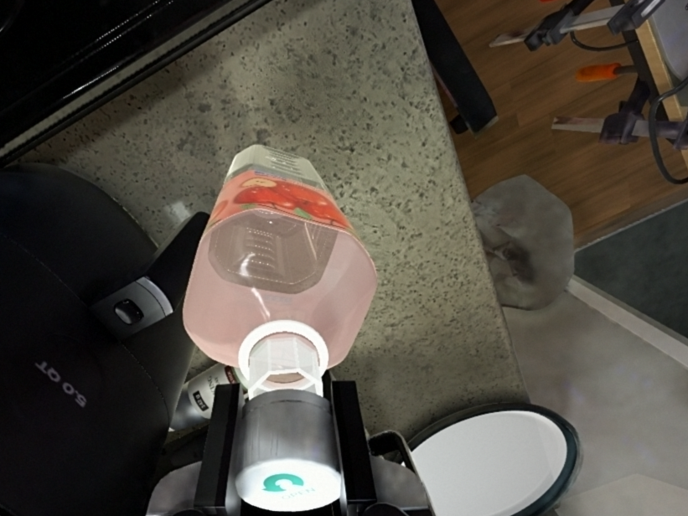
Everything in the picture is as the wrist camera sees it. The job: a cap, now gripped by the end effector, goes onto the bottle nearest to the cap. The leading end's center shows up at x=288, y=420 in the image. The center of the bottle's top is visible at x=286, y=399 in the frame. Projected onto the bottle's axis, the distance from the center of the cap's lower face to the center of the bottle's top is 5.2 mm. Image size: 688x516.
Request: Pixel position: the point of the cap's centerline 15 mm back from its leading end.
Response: x=288, y=467
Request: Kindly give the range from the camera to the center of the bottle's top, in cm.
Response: 12.8 cm
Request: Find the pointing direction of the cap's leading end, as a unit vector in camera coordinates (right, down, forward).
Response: [-0.01, -0.61, 0.79]
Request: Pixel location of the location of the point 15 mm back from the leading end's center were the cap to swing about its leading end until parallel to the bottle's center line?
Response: x=292, y=460
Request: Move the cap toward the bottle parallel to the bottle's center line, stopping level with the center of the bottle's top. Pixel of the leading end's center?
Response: x=287, y=408
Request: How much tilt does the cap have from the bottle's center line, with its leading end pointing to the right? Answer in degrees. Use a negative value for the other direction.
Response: 4
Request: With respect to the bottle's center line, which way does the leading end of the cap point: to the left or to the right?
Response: Right
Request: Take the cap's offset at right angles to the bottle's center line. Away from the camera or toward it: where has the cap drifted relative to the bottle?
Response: Away from it
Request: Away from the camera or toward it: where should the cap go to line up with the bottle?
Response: Toward it
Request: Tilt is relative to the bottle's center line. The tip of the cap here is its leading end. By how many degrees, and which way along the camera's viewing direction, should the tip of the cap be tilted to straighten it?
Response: 11° away from the camera
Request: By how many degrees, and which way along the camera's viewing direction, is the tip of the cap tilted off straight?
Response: 11° toward the camera
